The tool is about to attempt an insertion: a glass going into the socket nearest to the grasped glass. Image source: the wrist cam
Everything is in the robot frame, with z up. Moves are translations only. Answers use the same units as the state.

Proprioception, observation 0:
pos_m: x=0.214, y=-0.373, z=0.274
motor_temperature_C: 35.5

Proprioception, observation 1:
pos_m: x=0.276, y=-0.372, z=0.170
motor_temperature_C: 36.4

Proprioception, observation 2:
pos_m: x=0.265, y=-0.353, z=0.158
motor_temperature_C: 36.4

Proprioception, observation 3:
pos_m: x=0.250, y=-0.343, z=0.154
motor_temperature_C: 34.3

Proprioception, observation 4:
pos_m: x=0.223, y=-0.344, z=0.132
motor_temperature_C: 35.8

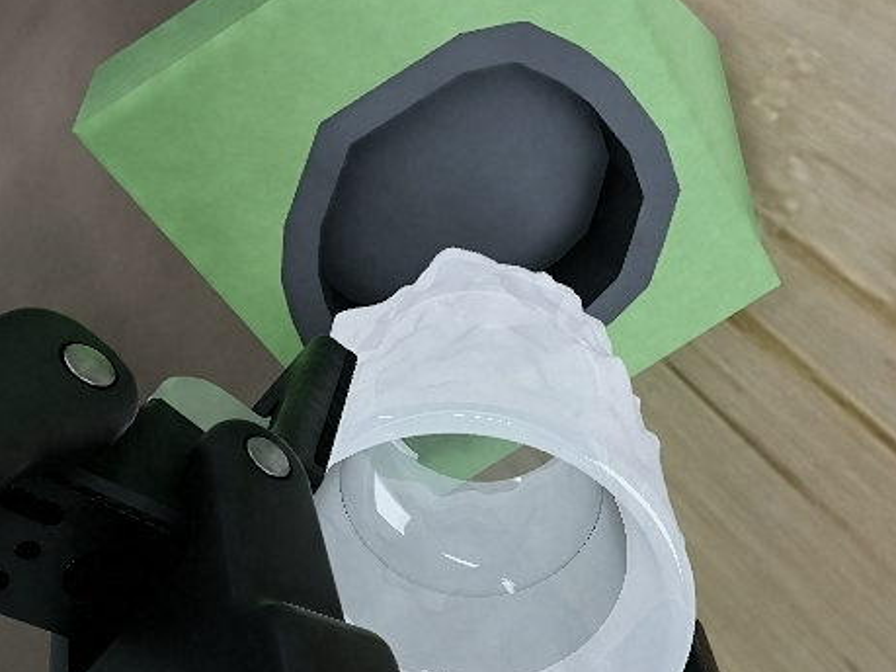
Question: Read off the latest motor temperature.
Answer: 35.8 C
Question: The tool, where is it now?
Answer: x=0.223, y=-0.344, z=0.132
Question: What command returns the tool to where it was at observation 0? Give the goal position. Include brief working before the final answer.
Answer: Now at x=0.223, y=-0.344, z=0.132
Move by x=-0.009, y=-0.029, z=0.142
x: 0.223 - 0.009 = 0.214
y: -0.344 - 0.029 = -0.373
z: 0.132 + 0.142 = 0.274
=> x=0.214, y=-0.373, z=0.274
